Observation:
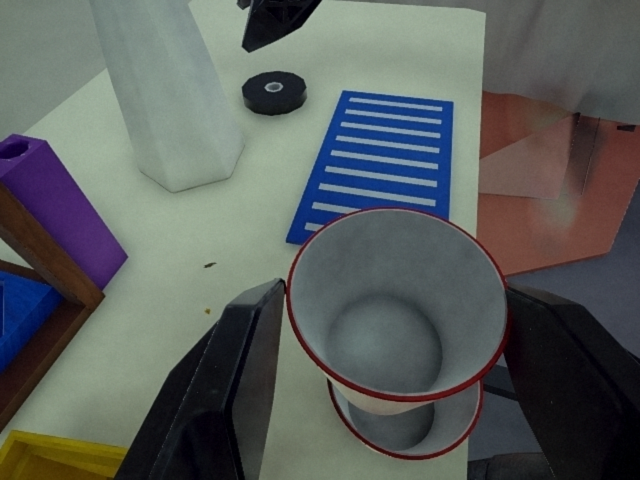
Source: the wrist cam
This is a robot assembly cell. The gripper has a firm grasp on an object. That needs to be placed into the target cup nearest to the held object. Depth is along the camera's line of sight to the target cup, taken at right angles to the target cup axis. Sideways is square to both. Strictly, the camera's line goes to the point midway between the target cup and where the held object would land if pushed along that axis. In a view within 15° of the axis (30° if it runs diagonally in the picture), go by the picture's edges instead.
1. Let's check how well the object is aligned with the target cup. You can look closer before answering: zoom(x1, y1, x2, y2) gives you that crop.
zoom(230, 170, 540, 480)
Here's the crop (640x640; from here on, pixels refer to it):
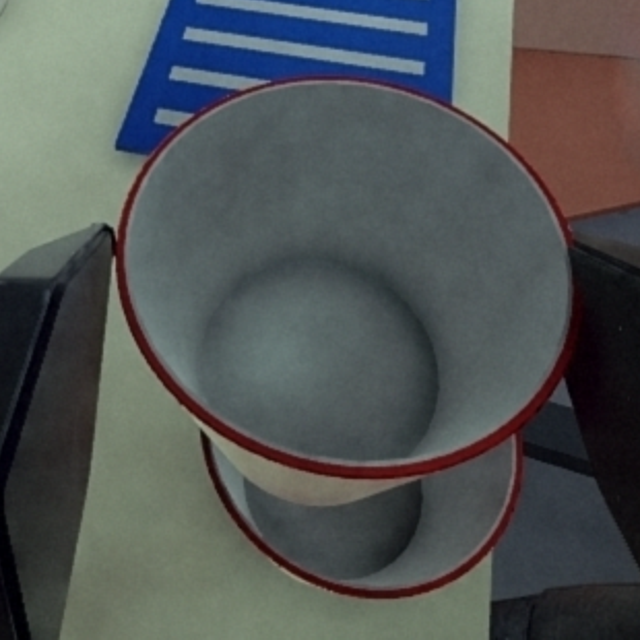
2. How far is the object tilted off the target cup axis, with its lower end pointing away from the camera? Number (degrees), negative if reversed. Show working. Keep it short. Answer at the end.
Lower end at (311, 395)
50 mm back along its center line: (341, 240)
If it were straight, that would be at (353, 236)
The difference has a component of 7.5 px nearer to the camera
At about 7.06 px/mm, that's 7.5 / 7.06 = 1.1 mm
Its top leans asin(1.1 / 50) = 1° that way, so its lower end points further from the camera
Answer: 1
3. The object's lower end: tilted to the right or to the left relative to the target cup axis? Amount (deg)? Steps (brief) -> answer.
Lower end at (311, 395)
50 mm back along its center line: (341, 240)
If it were straight, that would be at (353, 236)
The difference has a component of 10.4 px to the left
At about 8.65 px/mm, that's 10.4 / 8.65 = 1.2 mm
Its top leans asin(1.2 / 50) = 1° that way, so its lower end points to the right
Answer: right, 1°
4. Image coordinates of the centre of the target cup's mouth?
(357, 417)
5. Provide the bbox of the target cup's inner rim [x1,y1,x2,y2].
[209, 285, 509, 586]
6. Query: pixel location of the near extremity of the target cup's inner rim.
(309, 570)
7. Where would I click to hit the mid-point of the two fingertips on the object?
(330, 229)
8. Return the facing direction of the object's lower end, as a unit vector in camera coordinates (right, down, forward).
[0.06, 0.62, 0.78]
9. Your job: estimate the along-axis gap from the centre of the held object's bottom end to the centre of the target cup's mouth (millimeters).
3.4 mm
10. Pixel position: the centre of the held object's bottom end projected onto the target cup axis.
(360, 410)
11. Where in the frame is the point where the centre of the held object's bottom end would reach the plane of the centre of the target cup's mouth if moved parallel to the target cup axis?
(309, 402)
